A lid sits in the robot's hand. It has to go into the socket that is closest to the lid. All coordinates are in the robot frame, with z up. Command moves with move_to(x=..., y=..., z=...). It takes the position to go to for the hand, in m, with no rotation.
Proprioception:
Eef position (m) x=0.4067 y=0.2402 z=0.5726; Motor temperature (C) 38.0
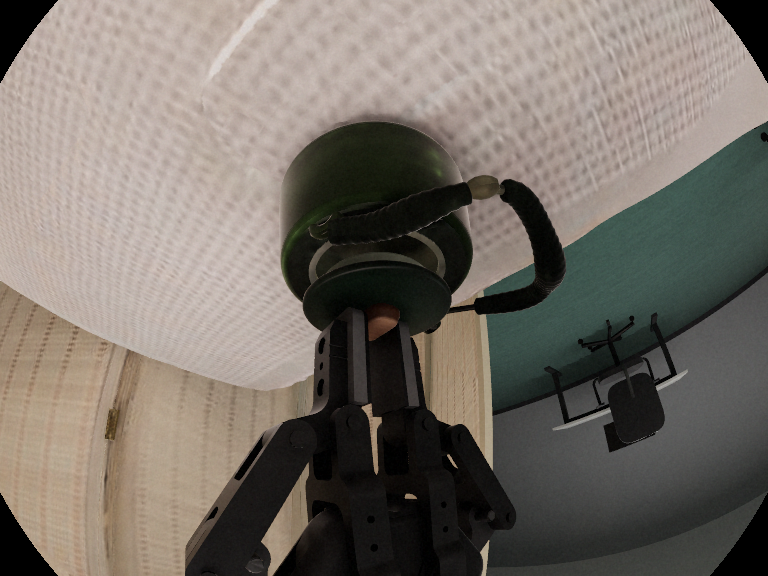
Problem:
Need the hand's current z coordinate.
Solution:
0.5726 m
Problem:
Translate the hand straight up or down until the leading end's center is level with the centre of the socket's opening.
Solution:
move_to(x=0.4067, y=0.2402, z=0.5701)
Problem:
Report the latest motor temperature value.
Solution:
38.0 C
